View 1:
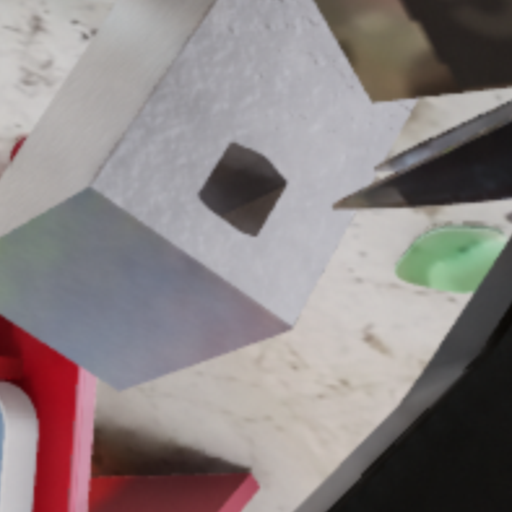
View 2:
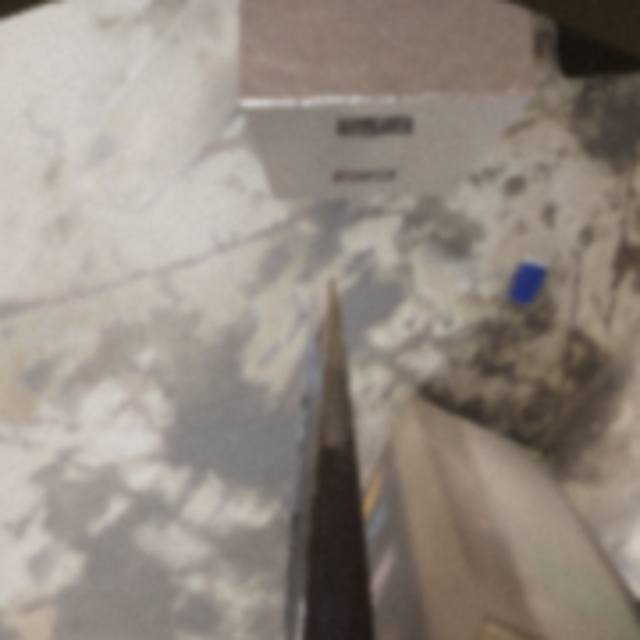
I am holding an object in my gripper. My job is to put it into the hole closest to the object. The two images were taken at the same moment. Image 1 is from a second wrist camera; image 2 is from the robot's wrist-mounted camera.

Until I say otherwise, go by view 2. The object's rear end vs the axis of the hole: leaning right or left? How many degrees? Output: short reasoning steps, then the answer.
Leading end at (322, 285)
30 mm back along its center line: (327, 558)
If it were straight, that would be at (327, 552)
The difference has a component of 0.6 px right
At about 9.54 px/mm, that's 0.6 / 9.54 = 0.1 mm
Its rear end leans asin(0.1 / 30) = 0° that way
So: 0°
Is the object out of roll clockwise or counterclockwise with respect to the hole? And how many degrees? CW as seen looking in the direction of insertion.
clockwise, 16°
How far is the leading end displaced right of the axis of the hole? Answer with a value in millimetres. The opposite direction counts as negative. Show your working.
Leading end at (322, 285), hole at (376, 127)
Gap along the axis ≈ 17.8 mm
Pushed straight in, it lands at (318, 128)
Its miss has a component of 58.4 px left
Scale that way ≈ 8.79 px/mm
Offset = 58.4 / 8.79 = 6.6 mm
So: -6.6
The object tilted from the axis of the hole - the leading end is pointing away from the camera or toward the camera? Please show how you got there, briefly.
If it were straight, the object would be seen about 86° from end-on
It's seen about 78° from end-on
Its rear end leans 86 - 78 = 8° toward the camera, so its leading end points away from the camera
So: away
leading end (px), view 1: (355, 187)
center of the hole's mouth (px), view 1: (244, 187)
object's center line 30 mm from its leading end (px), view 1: (477, 157)
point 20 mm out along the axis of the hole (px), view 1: (321, 149)
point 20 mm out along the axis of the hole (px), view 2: (383, 302)
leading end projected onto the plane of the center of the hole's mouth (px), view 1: (285, 219)
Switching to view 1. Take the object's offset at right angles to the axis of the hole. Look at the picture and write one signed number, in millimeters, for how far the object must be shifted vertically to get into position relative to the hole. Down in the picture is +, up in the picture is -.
-5.8 mm
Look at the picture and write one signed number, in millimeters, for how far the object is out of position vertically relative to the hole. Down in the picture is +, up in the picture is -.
+5.8 mm
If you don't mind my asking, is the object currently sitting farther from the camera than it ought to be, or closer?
farther
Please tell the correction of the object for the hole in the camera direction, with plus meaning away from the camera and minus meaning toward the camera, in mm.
-3.3 mm
